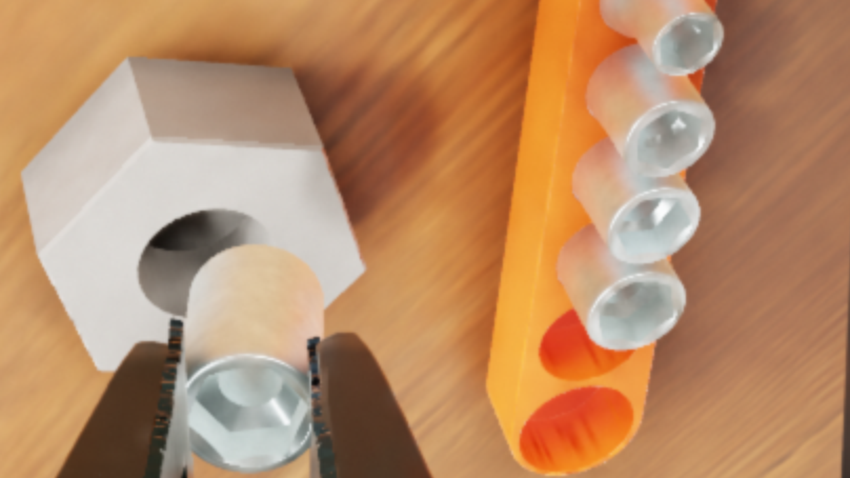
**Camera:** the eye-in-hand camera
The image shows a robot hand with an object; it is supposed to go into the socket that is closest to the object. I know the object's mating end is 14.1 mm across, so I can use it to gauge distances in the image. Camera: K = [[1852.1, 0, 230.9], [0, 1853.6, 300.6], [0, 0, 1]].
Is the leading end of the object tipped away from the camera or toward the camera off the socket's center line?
away
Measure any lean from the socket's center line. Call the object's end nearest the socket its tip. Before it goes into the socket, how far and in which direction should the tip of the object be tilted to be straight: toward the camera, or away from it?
12° toward the camera
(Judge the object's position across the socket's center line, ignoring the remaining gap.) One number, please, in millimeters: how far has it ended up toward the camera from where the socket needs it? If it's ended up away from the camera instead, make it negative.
+10.4 mm
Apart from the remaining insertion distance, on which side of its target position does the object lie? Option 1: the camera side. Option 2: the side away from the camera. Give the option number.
1
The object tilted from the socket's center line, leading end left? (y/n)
no
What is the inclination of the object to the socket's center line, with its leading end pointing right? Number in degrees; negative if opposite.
11
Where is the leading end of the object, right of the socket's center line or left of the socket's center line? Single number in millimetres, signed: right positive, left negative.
3.9
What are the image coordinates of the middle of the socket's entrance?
(207, 265)
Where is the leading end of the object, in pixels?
(256, 299)
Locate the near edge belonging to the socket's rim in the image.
(190, 213)
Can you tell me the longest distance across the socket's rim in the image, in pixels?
141 px
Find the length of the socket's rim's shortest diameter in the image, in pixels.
106 px
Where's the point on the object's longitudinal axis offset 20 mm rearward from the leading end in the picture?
(250, 413)
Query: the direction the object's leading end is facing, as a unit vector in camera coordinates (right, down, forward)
[0.04, -0.53, 0.84]
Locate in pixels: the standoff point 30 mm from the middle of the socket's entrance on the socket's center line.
(264, 451)
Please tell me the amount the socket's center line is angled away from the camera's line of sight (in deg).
42 degrees
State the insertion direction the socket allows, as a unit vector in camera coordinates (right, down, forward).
[-0.20, -0.65, 0.73]
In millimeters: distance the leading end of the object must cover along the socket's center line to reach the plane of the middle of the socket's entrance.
19.1 mm
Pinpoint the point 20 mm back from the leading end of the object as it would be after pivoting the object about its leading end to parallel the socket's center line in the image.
(301, 436)
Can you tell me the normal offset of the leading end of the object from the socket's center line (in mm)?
11.1 mm
